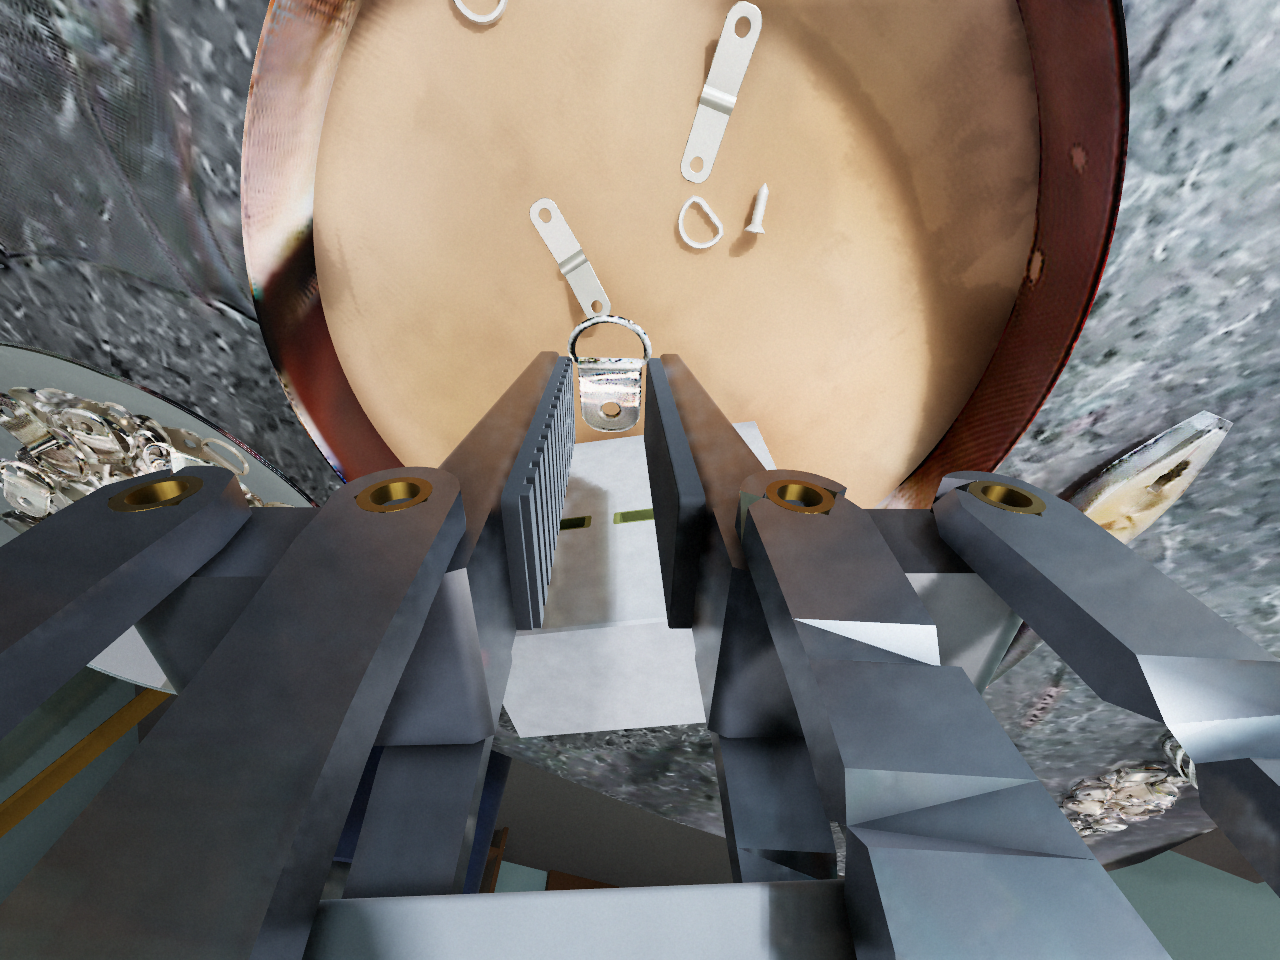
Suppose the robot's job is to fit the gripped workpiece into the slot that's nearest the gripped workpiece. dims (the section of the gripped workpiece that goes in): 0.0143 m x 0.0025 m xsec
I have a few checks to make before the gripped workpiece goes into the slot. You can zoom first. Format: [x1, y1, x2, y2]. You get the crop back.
[510, 200, 850, 540]
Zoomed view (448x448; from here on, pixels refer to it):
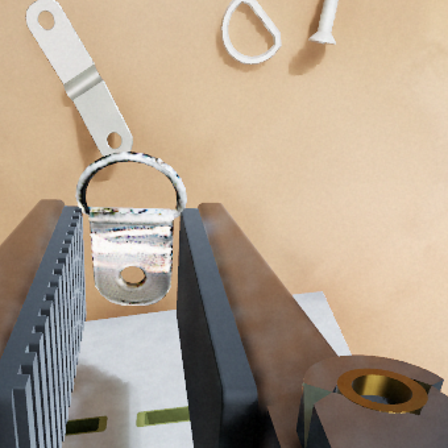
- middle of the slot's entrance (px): (182, 414)
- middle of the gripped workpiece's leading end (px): (133, 304)
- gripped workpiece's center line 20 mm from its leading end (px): (131, 211)
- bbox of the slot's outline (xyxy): [144, 403, 221, 425]
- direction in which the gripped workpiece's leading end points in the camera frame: [-0.03, 0.71, 0.70]
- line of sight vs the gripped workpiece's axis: 51°
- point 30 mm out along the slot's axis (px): (160, 286)
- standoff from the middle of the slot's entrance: 26.9 mm
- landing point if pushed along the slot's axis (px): (155, 416)
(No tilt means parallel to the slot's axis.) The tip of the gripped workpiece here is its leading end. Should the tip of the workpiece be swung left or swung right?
It should be swung right.
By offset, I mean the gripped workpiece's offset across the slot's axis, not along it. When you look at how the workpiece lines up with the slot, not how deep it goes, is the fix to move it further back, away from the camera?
No
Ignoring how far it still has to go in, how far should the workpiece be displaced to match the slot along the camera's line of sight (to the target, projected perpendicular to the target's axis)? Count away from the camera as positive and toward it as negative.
-1.0 mm
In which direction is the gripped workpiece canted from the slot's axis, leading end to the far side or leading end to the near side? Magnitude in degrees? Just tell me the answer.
far side, 13°
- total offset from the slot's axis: 5.7 mm
